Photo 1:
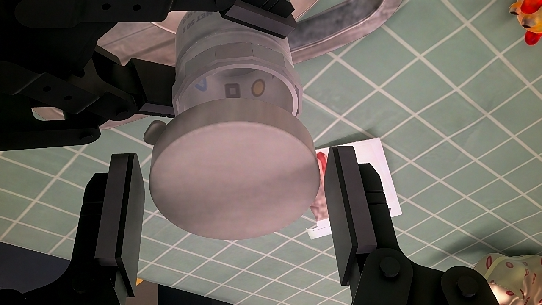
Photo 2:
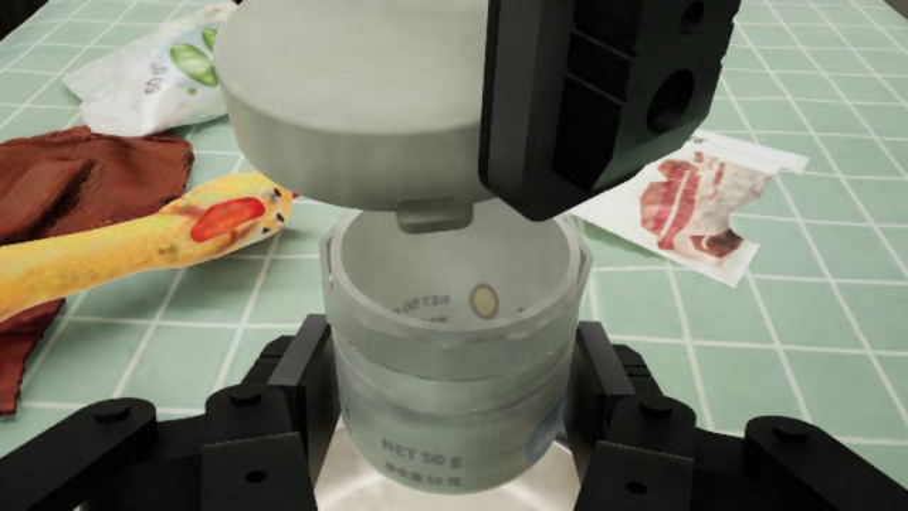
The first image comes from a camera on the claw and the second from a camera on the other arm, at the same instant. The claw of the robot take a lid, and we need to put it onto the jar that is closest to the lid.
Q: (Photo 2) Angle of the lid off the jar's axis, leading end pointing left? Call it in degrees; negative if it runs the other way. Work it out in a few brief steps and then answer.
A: Leading end at (420, 101)
10 mm back along its center line: (414, 36)
If it were straight, that would be at (419, 33)
The difference has a component of 5.2 px left
At about 7.5 px/mm, that's 5.2 / 7.5 = 0.7 mm
Its tail end leans asin(0.7 / 10) = 4° that way, so its leading end points right
Final answer: -4
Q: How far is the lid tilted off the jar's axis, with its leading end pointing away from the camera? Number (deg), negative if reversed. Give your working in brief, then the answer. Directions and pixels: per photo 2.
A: If it were straight, the lid would be seen about 63° from end-on
It's seen about 59° from end-on
Its tail end leans 63 - 59 = 4° toward the camera, so its leading end points away from the camera
Final answer: 4
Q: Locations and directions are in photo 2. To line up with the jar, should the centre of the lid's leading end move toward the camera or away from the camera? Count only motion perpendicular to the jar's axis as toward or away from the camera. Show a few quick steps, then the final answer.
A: Photo 2: leading end at (420, 101), jar at (455, 243)
Photo 1: leading end at (229, 160), jar at (239, 110)
Let g be the gap along the axis, d the offset away from photo 2's camera, and s the offset to the right in photo 2
s ≈ -5.9 mm
In photo 2 it looks 20.1 mm out along the axis: 0.79 g + 0.61 d + 0.02 s = 20.1
In photo 1 it looks -4.8 mm across the axis (right is positive): 0.76 d - 0.65 s = -4.8
Solving: g = 34.4 mm, d = -11.4 mm
Final answer: away
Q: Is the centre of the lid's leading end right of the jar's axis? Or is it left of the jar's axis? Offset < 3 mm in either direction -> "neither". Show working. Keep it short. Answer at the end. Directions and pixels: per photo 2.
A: Leading end at (420, 101), jar at (455, 243)
Gap along the axis ≈ 34.2 mm
Pushed straight on, it lands at (422, 284)
Its miss has a component of 33.3 px left
Scale that way ≈ 5.64 px/mm
Offset = 33.3 / 5.64 = 5.9 mm
Final answer: left
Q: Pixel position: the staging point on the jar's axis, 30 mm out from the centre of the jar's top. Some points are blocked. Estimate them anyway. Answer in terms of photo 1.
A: (245, 171)
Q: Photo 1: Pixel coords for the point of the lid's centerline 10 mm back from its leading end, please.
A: (230, 182)
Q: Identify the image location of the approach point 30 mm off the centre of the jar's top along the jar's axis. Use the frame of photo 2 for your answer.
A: (459, 93)
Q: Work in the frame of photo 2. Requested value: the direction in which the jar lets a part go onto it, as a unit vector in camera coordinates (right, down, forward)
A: [-0.02, 0.78, 0.62]
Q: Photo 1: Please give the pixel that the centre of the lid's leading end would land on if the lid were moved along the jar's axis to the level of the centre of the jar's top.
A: (223, 88)
